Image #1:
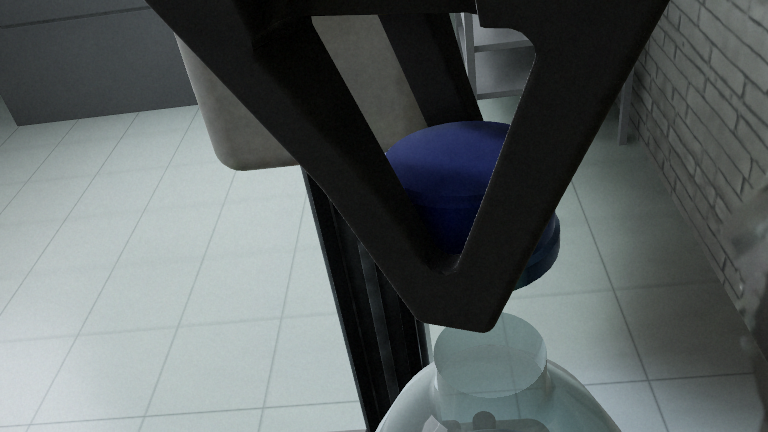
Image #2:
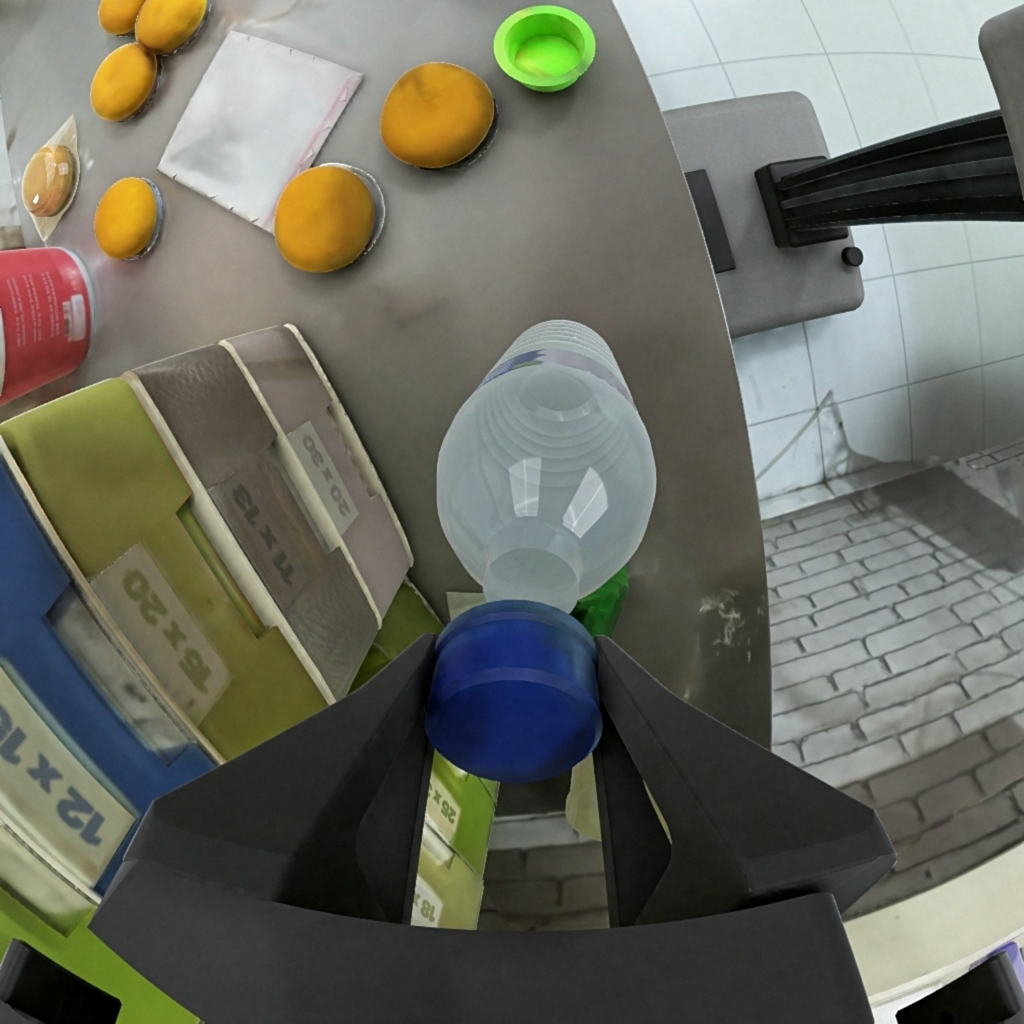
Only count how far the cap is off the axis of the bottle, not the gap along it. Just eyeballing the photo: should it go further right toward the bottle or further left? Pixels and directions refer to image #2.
It should go further right.
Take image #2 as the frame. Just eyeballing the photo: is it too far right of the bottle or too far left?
It's too far left.
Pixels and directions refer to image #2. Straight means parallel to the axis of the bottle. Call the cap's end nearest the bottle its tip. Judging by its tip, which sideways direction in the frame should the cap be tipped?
Right
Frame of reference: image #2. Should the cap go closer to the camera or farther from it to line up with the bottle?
Farther
